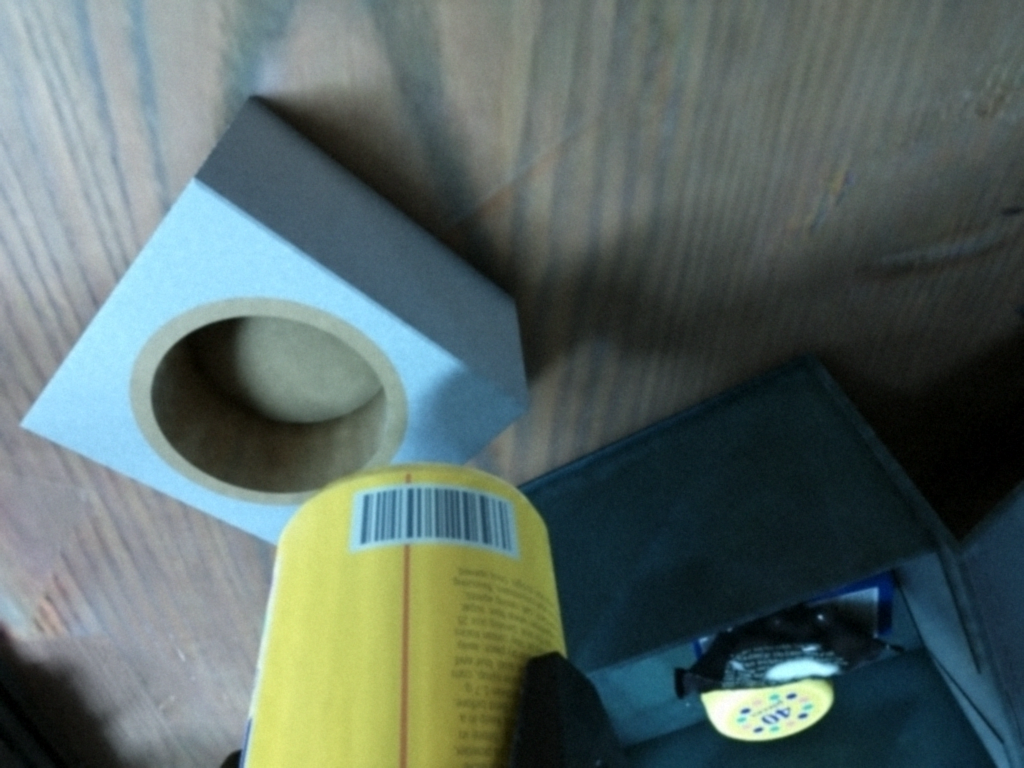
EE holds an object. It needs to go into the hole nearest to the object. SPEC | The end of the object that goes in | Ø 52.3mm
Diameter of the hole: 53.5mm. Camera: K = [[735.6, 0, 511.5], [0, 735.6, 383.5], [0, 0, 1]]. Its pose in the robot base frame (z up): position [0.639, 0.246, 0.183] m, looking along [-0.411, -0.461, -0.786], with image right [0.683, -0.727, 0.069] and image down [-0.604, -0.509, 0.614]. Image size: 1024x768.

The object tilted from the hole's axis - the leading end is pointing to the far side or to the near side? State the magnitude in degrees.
near side, 8°
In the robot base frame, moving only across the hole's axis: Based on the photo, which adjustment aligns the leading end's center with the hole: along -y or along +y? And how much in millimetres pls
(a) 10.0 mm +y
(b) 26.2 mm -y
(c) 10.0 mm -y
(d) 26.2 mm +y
d
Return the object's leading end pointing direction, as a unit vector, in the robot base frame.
[0.09, 0.11, -0.99]
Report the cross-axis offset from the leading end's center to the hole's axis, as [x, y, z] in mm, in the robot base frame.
[-21.2, 26.2, 0.0]
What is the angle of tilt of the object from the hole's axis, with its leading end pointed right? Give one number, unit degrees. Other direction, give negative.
-3
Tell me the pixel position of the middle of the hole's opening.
[272, 413]
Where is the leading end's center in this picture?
[415, 531]
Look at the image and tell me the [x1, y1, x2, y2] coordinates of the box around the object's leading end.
[292, 455, 535, 591]
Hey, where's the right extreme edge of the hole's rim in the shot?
[389, 430]
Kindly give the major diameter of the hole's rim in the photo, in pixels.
239 px
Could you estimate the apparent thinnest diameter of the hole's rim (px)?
175 px
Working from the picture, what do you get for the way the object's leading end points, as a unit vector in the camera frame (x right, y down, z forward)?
[-0.08, -0.72, 0.69]
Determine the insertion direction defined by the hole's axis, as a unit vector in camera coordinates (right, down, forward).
[-0.07, -0.61, 0.79]
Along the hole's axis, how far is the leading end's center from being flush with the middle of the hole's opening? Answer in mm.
35.3 mm
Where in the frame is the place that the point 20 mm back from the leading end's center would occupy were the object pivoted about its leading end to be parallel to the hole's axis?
[411, 619]
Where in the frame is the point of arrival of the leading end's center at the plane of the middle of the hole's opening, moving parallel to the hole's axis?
[420, 414]
